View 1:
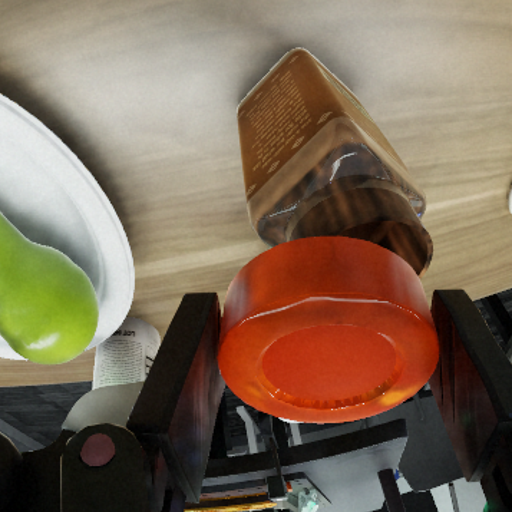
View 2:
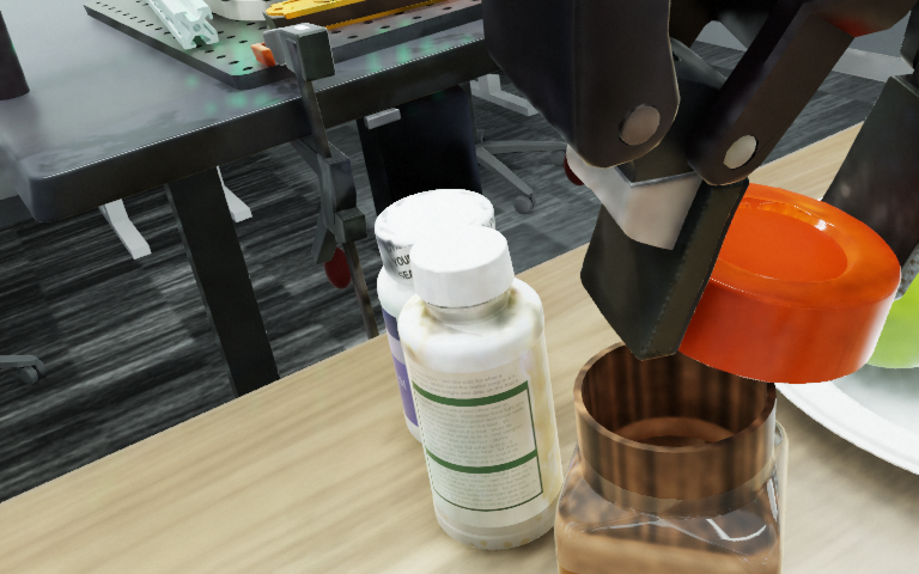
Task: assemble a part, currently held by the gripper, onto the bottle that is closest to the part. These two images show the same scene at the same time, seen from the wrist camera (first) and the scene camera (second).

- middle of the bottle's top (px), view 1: (367, 271)
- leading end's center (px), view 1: (326, 317)
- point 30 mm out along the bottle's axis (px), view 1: (408, 372)
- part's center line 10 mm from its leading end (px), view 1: (328, 352)
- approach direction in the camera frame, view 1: [-0.24, -0.63, 0.74]
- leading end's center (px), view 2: (747, 307)
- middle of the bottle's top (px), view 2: (671, 387)
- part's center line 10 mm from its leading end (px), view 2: (762, 261)
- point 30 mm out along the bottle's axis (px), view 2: (667, 249)
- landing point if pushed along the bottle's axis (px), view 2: (746, 370)
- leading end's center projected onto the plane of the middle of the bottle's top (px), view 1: (312, 269)

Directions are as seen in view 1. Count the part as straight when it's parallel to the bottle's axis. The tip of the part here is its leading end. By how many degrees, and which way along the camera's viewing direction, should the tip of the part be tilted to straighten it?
11° toward the camera

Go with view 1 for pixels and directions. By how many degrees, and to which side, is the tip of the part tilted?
8° to the right

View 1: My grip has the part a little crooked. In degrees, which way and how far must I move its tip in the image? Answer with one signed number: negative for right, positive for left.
8°

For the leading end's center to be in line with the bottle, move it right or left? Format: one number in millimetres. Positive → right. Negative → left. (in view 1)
12.7

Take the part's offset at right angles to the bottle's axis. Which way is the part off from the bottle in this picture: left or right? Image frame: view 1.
left

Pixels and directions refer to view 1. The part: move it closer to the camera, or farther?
Farther
